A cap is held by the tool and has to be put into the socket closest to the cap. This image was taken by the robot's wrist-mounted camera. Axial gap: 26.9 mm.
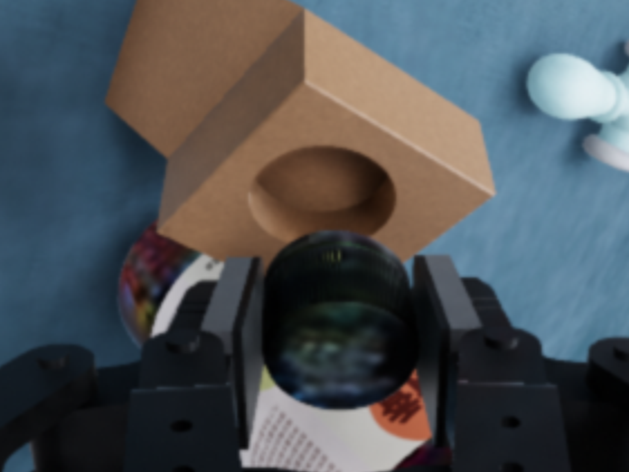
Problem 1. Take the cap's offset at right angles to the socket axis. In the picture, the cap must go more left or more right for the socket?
More left
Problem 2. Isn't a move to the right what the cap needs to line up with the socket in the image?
No
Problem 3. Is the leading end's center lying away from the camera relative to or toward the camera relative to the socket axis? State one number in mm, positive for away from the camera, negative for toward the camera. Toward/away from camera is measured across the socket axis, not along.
-3.5
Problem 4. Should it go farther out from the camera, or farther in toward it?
Farther out from the camera, 3.5 mm.
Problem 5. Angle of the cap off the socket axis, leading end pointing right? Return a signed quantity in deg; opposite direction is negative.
-0.6
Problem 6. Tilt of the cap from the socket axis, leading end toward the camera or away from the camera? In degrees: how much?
11.6 degrees away
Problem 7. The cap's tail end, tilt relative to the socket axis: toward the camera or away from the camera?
toward
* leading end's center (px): [336, 287]
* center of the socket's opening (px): [322, 200]
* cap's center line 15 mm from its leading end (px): [339, 340]
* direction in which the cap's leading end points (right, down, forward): [-0.03, -0.55, 0.83]
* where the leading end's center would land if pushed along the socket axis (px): [332, 189]
